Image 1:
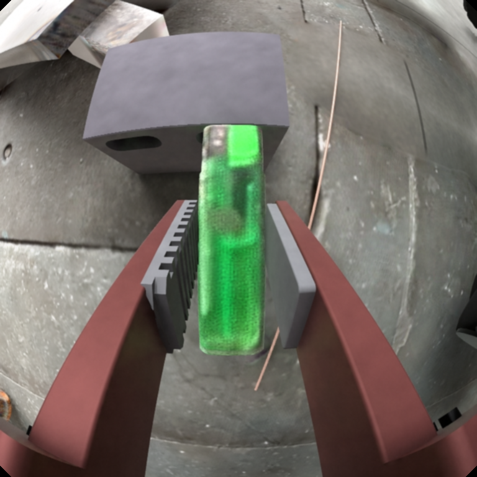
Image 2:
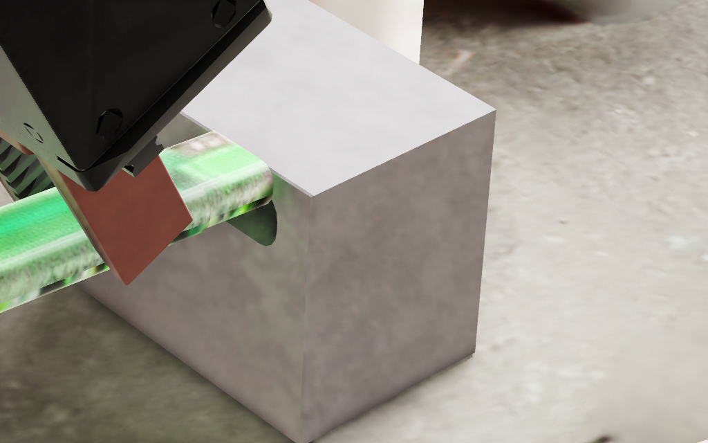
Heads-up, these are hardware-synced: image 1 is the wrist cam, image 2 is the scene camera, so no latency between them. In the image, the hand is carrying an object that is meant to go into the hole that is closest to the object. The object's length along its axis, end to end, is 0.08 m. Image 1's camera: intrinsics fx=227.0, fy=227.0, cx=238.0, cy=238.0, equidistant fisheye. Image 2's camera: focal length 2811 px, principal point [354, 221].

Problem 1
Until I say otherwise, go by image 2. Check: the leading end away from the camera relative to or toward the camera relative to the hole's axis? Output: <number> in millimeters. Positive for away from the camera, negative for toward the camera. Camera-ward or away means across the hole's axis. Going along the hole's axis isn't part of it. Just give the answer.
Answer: -8.1
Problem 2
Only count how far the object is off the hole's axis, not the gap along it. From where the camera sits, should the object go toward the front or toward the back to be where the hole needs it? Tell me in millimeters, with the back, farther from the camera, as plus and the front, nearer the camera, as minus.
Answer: +8.1 mm
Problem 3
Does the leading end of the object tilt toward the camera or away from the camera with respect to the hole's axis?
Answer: away
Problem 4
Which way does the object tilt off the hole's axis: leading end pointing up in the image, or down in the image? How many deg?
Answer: down, 3°
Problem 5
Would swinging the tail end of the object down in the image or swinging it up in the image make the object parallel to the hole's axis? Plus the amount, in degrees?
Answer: down, 3°
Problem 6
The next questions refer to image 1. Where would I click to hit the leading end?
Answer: [232, 131]
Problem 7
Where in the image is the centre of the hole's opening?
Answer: [227, 138]
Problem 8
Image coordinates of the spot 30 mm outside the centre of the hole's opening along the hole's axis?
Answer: [226, 208]
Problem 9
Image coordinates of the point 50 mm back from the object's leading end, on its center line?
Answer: [231, 268]
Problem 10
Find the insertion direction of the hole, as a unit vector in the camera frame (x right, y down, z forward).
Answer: [0.00, -1.00, -0.03]
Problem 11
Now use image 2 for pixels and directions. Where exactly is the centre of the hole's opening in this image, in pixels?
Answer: [236, 199]
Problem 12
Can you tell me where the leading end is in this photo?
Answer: [238, 167]
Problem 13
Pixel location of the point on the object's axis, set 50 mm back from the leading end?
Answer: [49, 240]
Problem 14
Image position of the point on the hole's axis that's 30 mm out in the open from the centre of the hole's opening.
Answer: [126, 250]
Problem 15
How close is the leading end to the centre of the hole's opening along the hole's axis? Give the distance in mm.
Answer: 1.5 mm
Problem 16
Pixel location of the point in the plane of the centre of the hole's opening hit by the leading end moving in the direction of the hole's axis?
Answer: [243, 165]
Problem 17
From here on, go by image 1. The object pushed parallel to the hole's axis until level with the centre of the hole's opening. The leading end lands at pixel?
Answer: [232, 128]
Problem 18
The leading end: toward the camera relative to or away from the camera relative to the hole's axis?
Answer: toward
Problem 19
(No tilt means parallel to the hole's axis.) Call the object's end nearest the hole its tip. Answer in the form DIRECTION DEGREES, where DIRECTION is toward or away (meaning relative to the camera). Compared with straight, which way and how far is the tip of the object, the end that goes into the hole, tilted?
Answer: away 4
